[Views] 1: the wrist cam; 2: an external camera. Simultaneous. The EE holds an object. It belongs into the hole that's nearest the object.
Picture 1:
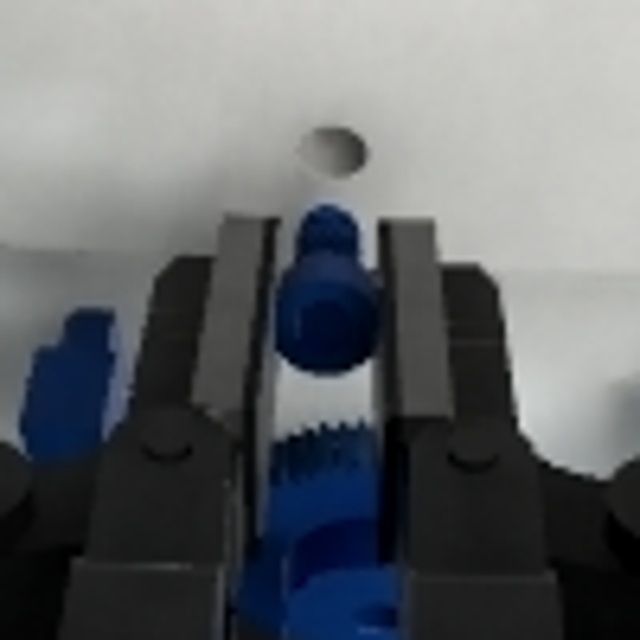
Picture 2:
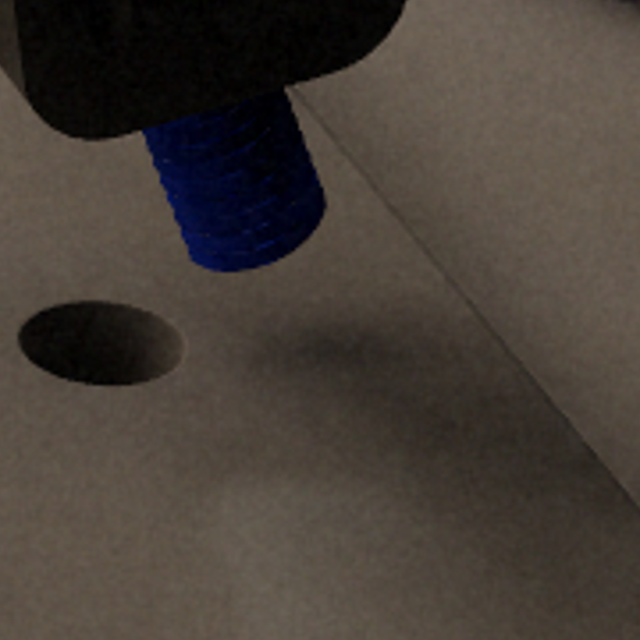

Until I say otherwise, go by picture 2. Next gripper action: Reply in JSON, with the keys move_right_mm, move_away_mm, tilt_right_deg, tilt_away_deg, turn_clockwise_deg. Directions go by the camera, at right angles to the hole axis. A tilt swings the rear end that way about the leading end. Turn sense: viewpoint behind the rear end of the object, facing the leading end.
{"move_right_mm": -8.0, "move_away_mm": -3.6, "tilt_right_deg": 21, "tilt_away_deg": 8, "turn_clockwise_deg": 0}
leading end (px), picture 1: x=329, y=234
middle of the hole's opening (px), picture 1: x=332, y=153
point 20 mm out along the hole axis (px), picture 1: x=324, y=264
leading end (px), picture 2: x=257, y=225
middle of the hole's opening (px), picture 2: x=102, y=341
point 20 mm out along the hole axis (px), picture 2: x=127, y=24
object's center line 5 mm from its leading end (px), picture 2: x=230, y=156
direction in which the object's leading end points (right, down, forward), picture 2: [0.28, 0.78, 0.56]
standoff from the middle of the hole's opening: 6.1 mm
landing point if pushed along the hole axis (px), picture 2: x=248, y=321
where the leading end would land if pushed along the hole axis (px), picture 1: x=331, y=201
